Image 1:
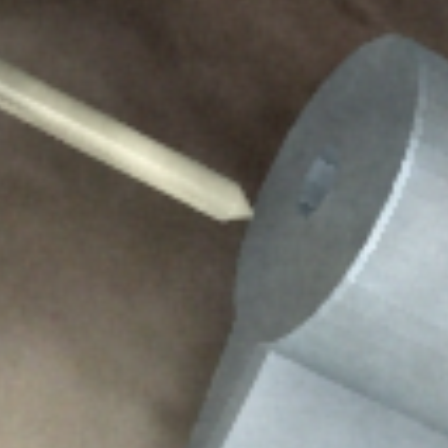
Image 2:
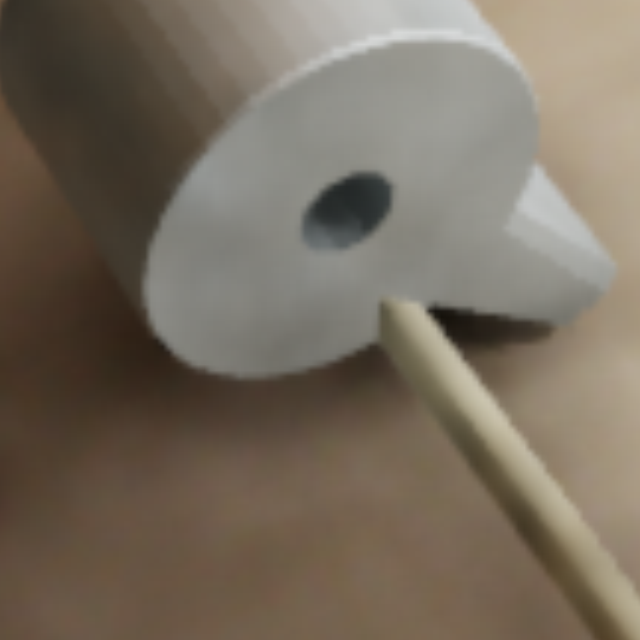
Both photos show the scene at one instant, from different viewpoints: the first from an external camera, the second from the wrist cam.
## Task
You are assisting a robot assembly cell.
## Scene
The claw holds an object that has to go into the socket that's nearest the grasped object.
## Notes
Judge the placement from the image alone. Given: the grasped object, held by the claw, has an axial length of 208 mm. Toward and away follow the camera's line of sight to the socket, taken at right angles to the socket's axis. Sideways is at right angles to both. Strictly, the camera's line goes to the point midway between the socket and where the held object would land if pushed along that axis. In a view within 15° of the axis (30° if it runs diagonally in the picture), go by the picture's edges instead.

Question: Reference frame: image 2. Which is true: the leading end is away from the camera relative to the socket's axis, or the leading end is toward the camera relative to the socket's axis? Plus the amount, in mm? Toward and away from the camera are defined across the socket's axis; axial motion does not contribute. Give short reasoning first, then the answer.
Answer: Image 2: leading end at [380, 296], socket at [347, 212]
Image 1: leading end at [255, 216], socket at [318, 180]
Let g be the gap along the axis, d the offset away from image 2's camera, and s the offset to the right in image 2
s ≈ -1.5 mm
In image 2 it looks 6.1 mm out along the axis: 0.81 g + 0.59 d = 6.1
In image 1 it looks 5.8 mm across the axis (down is positive): 0.96 d + 0.29 s = 5.8
Solving: g = 2.8 mm, d = 6.5 mm
=> 6.5 mm away
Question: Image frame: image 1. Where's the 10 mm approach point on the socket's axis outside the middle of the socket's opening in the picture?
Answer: [225, 131]
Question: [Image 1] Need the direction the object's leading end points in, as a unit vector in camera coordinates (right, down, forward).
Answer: [0.86, 0.48, 0.17]
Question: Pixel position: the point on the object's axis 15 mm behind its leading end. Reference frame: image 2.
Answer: [489, 445]
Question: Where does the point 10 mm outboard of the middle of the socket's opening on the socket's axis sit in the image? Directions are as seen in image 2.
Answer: [417, 311]
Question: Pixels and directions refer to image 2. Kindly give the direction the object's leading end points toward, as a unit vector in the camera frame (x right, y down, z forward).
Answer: [-0.51, -0.59, 0.63]
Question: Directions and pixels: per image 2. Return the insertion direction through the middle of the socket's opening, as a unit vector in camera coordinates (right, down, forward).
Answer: [-0.50, -0.60, 0.63]
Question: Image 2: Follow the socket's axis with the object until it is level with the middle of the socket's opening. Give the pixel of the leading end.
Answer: [361, 269]
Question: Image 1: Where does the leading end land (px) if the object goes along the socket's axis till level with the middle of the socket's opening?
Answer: [280, 229]
